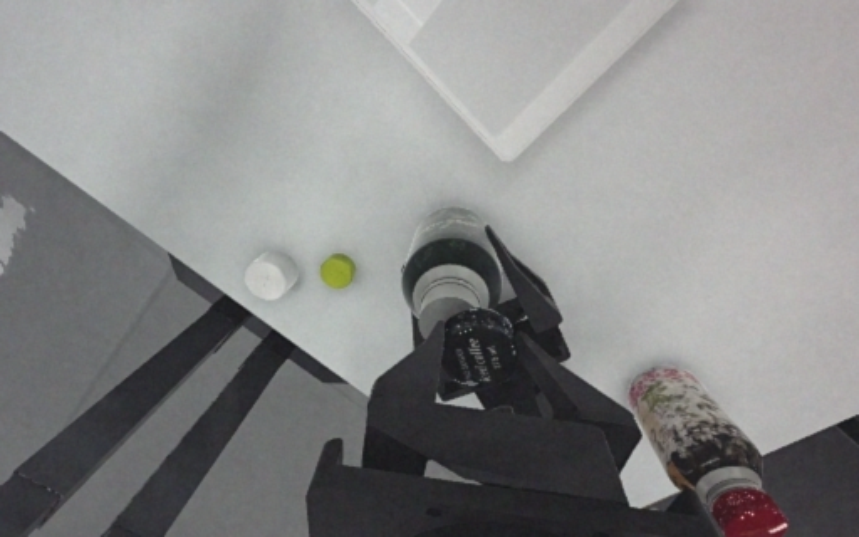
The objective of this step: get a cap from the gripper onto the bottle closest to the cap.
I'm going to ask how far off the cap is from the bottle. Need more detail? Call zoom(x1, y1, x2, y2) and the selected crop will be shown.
zoom(360, 220, 590, 450)
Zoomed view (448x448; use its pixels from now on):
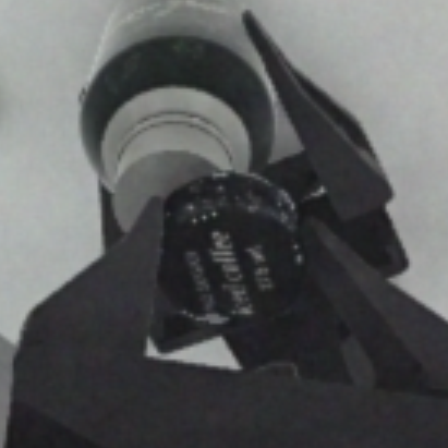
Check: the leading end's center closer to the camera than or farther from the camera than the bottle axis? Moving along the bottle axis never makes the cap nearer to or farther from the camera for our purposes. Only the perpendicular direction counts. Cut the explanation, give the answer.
farther
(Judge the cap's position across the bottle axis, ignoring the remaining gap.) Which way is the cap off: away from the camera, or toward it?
away
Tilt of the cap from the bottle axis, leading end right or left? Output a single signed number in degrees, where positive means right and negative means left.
-1.1
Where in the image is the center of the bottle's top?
[173, 204]
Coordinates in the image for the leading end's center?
[225, 227]
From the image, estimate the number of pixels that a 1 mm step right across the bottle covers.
3.6
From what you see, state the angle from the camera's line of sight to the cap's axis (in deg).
37.2°
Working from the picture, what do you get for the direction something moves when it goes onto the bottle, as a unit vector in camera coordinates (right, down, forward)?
[0.08, -0.41, 0.91]
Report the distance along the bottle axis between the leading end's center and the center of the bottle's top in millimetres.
4.3 mm
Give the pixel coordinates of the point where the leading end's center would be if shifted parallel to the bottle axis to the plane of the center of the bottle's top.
[225, 218]
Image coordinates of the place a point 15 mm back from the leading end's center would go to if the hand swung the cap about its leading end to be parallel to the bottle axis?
[228, 262]
